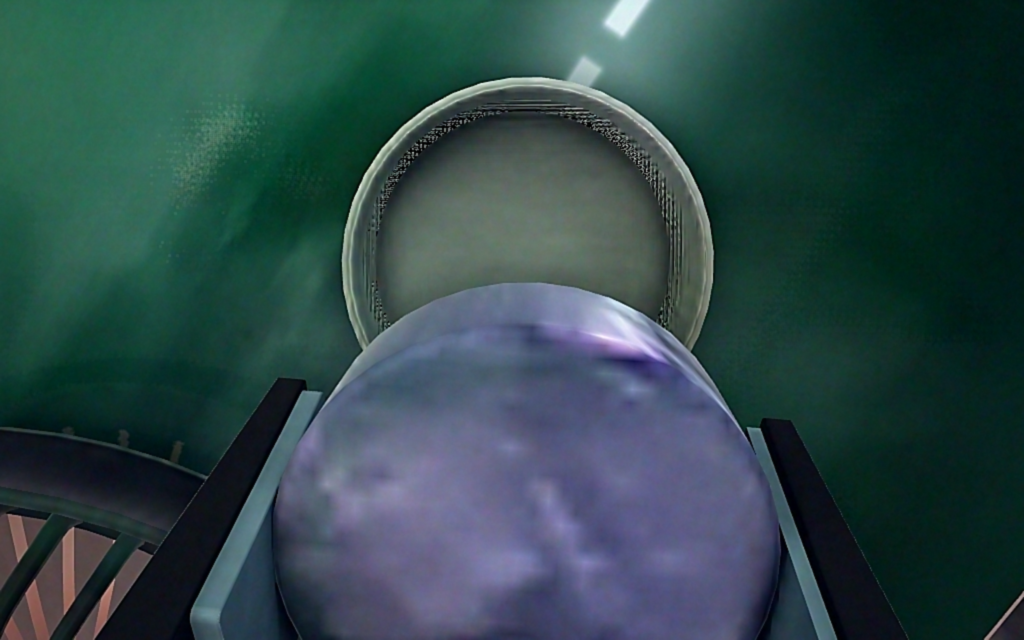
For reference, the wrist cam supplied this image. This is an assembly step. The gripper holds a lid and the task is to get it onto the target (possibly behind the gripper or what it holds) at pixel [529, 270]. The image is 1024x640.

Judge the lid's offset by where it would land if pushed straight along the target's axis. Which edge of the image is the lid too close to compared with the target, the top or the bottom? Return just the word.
bottom
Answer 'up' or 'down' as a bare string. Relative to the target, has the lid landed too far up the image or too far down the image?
down
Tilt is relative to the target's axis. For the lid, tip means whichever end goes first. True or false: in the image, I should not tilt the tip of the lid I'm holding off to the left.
False
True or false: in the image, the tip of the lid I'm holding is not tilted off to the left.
True
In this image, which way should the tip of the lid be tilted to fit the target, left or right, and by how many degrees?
Left, 4.5 degrees
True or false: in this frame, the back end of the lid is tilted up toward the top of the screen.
False
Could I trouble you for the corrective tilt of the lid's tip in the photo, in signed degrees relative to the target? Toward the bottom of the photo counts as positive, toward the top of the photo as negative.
+9.8°
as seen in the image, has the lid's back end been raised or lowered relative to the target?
it's been lowered.
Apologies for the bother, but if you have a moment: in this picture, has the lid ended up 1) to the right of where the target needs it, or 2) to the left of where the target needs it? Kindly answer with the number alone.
2
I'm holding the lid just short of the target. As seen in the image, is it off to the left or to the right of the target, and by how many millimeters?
To the left, 1 mm
